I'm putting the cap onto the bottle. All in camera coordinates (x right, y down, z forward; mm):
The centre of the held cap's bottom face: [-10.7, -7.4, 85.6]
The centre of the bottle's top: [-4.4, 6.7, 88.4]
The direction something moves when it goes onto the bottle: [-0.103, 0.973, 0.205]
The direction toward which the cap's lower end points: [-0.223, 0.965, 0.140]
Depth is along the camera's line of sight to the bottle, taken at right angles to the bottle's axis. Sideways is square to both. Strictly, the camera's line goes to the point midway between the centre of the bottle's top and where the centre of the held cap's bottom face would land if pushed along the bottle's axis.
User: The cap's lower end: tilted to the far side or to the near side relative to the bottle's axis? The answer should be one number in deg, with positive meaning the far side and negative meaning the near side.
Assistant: -3

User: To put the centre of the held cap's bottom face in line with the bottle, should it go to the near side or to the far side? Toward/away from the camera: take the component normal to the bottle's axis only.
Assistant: near side

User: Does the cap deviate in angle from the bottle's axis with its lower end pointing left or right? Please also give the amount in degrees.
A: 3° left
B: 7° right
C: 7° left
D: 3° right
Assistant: C

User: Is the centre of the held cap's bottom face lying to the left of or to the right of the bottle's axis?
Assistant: left
